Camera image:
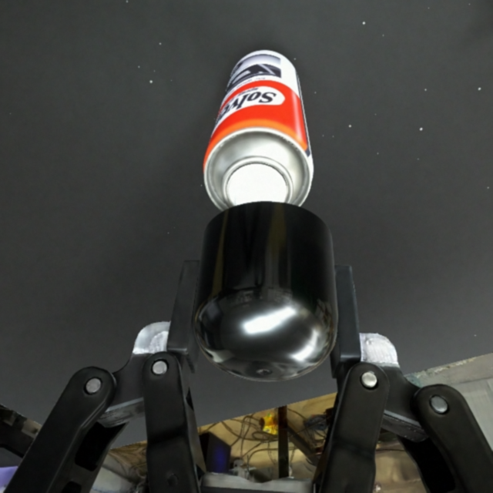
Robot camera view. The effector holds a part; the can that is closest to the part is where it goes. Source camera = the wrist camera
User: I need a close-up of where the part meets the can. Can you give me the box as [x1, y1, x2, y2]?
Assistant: [150, 130, 400, 380]
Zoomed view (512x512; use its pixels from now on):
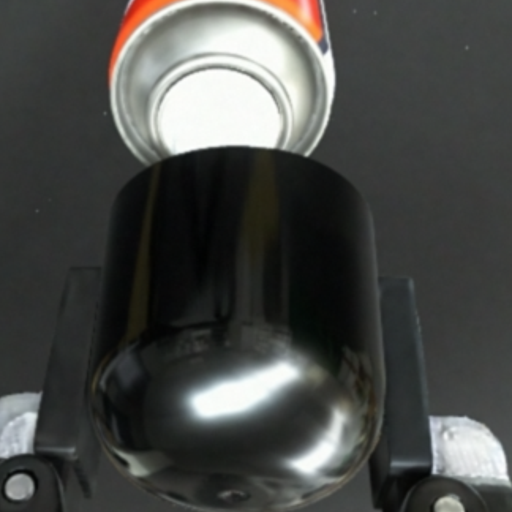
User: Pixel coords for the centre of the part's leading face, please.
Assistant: [238, 236]
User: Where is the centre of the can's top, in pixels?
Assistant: [215, 160]
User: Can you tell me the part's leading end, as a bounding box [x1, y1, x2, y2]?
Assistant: [107, 144, 373, 305]
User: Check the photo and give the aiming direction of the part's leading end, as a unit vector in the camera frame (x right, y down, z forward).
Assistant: [0.05, -0.80, 0.60]
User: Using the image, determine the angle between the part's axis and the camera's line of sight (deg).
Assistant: 53 degrees
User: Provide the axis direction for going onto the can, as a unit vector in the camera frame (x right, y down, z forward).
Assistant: [0.06, -0.63, 0.77]
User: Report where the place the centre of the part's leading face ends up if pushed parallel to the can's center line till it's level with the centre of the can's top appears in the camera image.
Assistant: [239, 203]
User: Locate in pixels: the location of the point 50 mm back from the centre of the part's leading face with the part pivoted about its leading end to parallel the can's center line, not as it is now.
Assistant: [233, 444]
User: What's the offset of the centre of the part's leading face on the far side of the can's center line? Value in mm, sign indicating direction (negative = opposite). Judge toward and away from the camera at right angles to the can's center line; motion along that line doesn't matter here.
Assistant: 11
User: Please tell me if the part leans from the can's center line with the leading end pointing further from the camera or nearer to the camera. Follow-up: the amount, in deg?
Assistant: Nearer, 14 degrees
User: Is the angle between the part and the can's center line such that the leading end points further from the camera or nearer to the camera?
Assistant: Nearer
